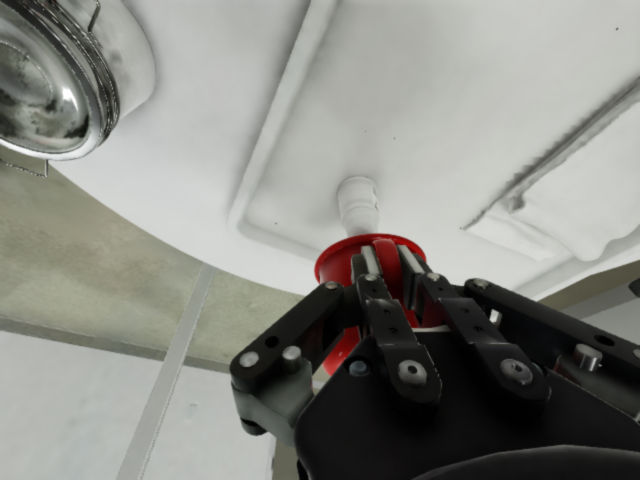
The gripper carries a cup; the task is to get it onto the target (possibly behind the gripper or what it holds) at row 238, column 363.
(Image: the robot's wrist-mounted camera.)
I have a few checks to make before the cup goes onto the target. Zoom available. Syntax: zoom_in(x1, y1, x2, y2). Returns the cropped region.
zoom_in(280, 160, 470, 350)
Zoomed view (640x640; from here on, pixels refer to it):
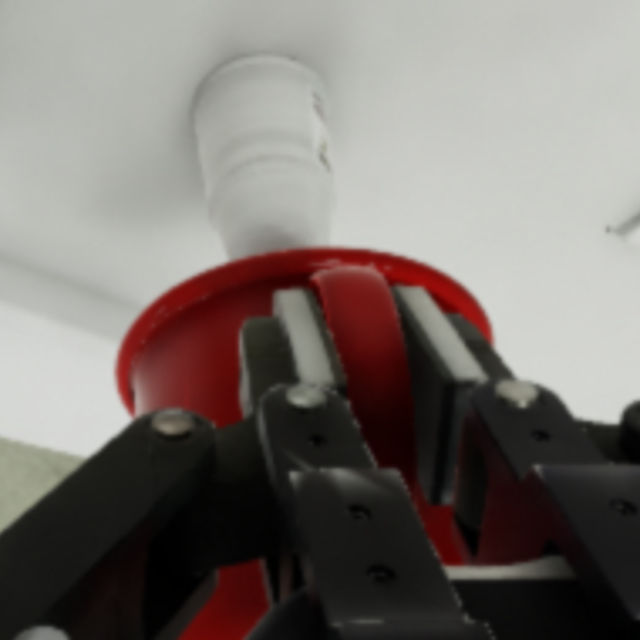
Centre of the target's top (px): (279, 265)
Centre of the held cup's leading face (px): (298, 363)
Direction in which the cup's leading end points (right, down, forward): [0.00, -0.76, 0.65]
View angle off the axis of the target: 46 degrees
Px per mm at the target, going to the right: 3.7
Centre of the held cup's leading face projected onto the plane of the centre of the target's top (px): (285, 263)

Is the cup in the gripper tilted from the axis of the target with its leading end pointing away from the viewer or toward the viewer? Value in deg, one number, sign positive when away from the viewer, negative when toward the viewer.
-4

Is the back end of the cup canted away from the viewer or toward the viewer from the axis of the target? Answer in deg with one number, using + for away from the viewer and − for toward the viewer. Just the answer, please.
+4
